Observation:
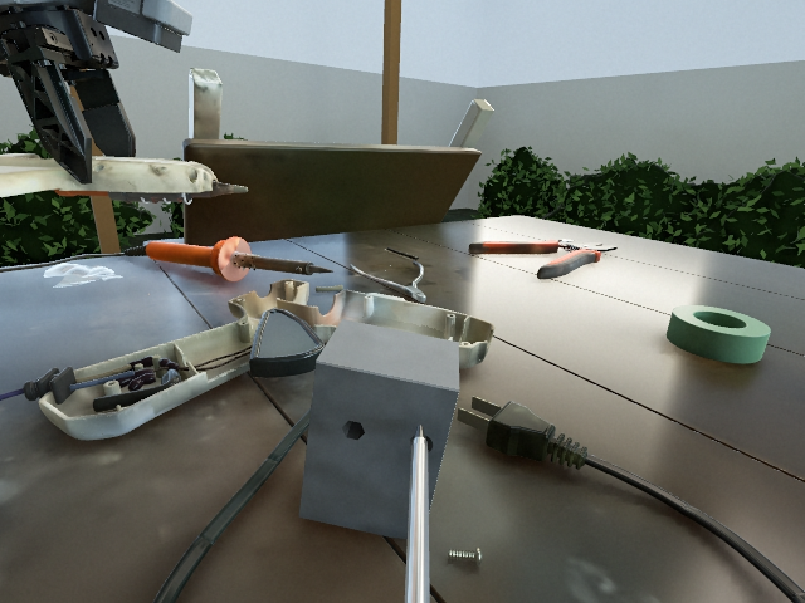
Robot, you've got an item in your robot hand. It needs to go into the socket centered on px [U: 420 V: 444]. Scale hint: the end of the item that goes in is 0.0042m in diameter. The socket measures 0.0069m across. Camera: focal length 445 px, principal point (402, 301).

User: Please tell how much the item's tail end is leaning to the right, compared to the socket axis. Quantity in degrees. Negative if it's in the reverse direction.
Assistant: 4

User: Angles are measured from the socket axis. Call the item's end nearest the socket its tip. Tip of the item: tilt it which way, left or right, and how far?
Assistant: 4° to the right

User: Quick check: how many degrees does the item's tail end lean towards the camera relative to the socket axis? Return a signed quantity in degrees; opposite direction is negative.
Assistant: -1

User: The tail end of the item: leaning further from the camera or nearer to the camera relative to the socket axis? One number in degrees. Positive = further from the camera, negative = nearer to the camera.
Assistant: 1

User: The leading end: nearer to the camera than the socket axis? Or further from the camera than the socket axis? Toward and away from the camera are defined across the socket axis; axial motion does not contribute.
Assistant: nearer

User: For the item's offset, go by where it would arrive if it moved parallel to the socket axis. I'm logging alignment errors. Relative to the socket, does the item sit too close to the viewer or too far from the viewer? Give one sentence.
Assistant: It sits too close to the viewer.
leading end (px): (419, 426)
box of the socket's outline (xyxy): [408, 434, 433, 454]
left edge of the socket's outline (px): (408, 442)
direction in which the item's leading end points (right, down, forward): [0.04, -0.36, 0.93]
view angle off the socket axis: 38 degrees
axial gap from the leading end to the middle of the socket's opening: 2.5 mm
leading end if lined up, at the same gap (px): (420, 450)
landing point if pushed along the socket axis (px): (420, 420)
